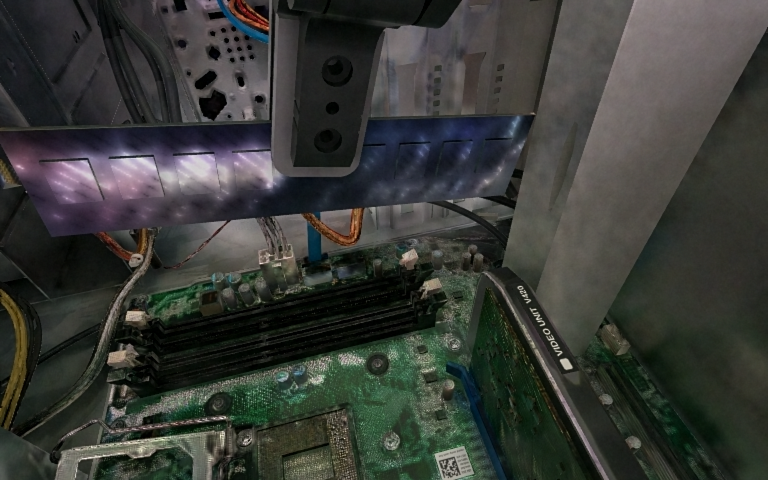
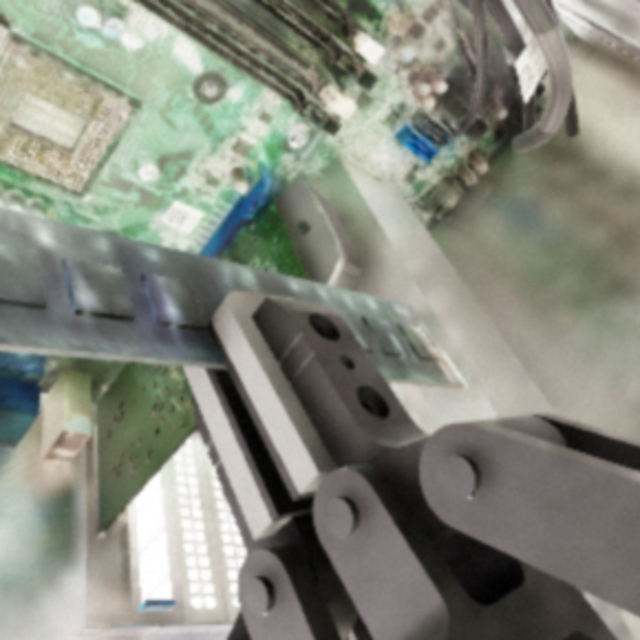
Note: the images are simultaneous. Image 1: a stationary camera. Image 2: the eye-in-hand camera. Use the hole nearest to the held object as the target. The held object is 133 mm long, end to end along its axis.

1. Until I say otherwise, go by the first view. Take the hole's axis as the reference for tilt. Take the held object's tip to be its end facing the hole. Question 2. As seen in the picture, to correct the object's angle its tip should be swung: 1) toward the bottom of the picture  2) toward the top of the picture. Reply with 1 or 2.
2
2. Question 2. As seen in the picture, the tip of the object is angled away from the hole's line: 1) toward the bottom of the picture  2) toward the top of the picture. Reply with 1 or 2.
1
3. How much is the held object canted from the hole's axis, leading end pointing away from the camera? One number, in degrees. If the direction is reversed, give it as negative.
9
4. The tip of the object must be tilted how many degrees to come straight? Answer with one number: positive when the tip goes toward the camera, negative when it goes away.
+9°
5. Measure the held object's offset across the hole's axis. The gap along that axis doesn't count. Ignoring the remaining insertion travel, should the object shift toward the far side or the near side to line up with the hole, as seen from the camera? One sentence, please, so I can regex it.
It should shift toward the near side.
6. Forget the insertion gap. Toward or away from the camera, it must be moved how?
Toward the camera
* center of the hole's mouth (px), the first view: (561, 170)
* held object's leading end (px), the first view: (517, 156)
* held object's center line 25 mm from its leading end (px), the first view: (447, 161)
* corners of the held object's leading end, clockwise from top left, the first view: (533, 112), (535, 114), (504, 194), (502, 192)
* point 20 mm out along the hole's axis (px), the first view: (497, 183)
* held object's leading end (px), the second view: (436, 344)
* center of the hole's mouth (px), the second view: (416, 398)
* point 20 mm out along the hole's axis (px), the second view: (367, 383)
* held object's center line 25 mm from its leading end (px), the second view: (377, 335)
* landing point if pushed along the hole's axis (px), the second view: (447, 349)
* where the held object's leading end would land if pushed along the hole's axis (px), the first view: (532, 153)
